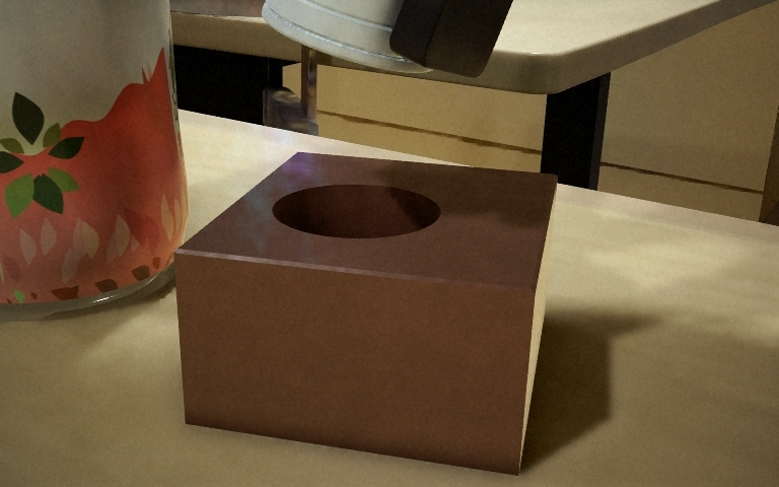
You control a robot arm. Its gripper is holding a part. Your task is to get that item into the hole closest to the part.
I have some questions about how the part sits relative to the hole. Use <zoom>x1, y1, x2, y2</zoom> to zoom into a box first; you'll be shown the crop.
<zoom>130, 0, 560, 430</zoom>
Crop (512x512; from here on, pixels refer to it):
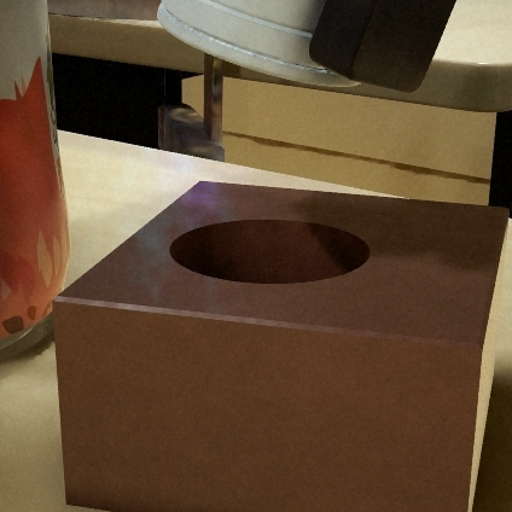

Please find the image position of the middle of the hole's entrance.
(270, 248)

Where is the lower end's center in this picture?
(262, 48)

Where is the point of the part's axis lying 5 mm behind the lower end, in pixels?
(271, 15)

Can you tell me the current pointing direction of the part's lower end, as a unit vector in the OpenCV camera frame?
[-0.29, 0.87, 0.40]

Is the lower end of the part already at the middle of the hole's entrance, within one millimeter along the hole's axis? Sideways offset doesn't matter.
No

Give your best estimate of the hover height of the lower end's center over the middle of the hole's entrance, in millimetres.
33.0 mm

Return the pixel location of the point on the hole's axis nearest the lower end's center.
(272, 43)

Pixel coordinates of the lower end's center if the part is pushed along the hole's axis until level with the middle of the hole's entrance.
(260, 260)

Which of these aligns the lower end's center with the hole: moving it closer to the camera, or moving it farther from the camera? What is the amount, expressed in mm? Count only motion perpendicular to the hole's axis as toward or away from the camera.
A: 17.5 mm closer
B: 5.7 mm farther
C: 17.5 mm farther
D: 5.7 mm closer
B

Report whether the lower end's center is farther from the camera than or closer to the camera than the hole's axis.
Closer

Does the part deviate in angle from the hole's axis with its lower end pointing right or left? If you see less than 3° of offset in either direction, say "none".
Left

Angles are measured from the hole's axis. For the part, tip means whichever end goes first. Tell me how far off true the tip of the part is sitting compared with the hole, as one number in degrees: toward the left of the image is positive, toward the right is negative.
15°

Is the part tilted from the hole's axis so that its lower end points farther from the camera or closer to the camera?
Farther

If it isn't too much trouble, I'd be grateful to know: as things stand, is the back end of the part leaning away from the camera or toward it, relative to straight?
Toward

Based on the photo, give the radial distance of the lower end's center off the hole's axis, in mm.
5.9 mm

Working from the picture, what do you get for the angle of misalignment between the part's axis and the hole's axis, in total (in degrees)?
16°
